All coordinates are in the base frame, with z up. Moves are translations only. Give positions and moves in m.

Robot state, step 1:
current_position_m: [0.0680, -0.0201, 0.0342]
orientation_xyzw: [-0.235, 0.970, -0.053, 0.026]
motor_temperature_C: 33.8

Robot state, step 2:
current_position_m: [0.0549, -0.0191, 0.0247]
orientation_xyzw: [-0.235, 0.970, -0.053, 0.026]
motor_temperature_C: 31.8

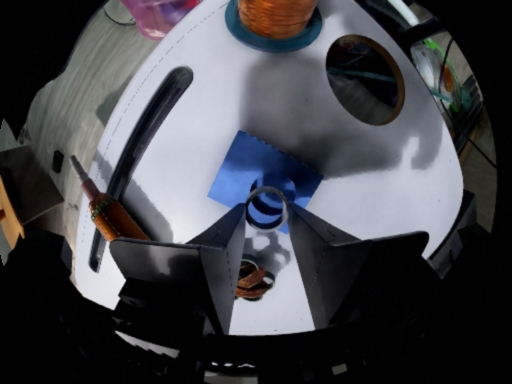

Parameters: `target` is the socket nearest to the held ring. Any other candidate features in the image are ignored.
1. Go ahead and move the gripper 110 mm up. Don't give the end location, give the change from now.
[0.0000, 0.0000, 0.1100]

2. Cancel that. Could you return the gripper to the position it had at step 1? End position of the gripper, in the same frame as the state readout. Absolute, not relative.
[0.0680, -0.0201, 0.0342]
